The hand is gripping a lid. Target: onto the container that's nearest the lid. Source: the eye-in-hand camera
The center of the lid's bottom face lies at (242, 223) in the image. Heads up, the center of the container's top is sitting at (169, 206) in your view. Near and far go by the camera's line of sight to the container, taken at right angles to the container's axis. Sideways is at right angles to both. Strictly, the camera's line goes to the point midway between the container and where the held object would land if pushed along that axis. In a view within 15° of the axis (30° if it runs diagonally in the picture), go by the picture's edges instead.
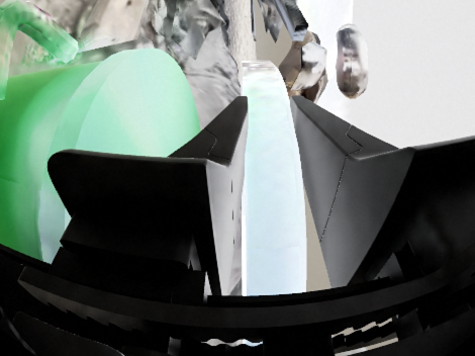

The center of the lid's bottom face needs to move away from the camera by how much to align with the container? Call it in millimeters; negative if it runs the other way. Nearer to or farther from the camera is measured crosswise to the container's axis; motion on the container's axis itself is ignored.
-23.9

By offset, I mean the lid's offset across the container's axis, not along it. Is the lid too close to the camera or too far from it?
Too far

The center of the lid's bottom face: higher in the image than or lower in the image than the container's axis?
Lower

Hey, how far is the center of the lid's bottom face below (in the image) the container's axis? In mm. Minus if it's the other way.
+8.7

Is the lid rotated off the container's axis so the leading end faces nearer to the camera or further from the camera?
Nearer

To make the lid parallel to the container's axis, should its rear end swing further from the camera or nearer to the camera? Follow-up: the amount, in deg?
Nearer, 7°

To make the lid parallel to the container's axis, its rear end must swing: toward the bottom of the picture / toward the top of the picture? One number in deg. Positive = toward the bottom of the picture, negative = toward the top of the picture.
+1

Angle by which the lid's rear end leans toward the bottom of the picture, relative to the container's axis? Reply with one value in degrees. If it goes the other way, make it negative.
-1
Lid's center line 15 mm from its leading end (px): (265, 222)
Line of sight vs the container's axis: 70°
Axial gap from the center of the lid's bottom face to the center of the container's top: 43.1 mm
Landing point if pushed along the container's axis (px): (180, 220)
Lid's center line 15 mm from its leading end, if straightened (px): (265, 222)
